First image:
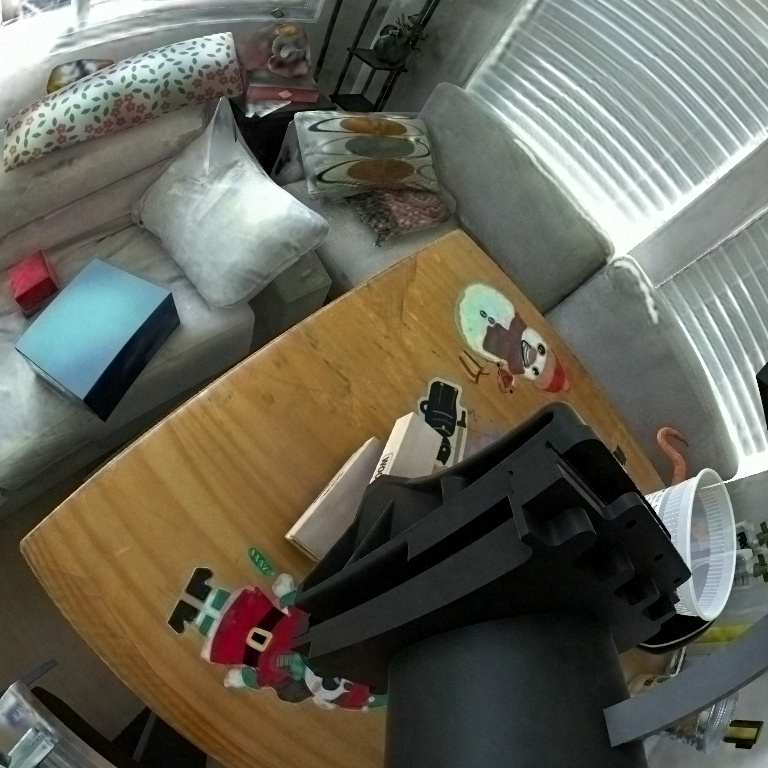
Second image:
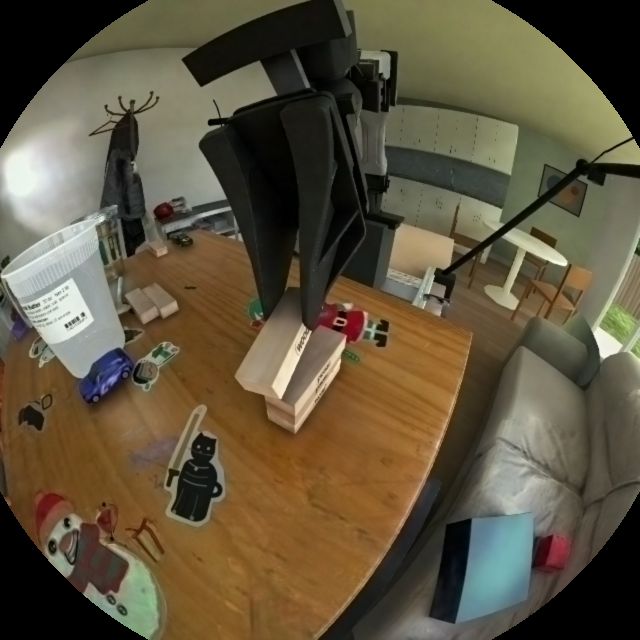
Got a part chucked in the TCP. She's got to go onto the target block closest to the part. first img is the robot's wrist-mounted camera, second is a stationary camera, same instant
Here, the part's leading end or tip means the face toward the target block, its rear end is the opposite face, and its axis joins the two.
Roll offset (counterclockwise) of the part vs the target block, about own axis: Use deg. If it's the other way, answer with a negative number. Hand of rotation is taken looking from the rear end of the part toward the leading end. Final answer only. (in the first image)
10
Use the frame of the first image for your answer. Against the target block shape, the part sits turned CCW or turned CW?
CCW
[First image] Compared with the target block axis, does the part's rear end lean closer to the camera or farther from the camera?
farther
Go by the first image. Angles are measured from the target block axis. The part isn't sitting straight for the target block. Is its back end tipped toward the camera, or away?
Away
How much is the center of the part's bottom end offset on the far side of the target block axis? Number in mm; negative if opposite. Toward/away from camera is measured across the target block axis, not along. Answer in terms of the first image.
15.3
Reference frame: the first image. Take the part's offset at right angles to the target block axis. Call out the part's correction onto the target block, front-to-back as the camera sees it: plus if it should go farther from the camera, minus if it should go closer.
-15.3 mm
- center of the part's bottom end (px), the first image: [390, 486]
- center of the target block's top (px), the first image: [352, 497]
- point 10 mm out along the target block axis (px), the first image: [357, 496]
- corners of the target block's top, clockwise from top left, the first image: [374, 434], [405, 462], [328, 565], [291, 535]
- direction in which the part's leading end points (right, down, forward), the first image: [-0.60, 0.38, 0.71]
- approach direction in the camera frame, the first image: [-0.37, 0.36, 0.86]
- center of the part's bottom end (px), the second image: [287, 343]
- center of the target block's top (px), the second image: [309, 358]
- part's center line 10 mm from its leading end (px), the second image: [283, 332]
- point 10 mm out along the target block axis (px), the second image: [309, 348]
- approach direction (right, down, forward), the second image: [-0.06, 0.78, 0.62]
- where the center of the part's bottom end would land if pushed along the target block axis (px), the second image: [288, 365]
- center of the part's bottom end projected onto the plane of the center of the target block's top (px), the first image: [376, 490]
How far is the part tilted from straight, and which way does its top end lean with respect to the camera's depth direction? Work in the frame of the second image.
6 degrees, top end toward the camera
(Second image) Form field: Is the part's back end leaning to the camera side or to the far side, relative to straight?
The back end leans 6° to the camera side.
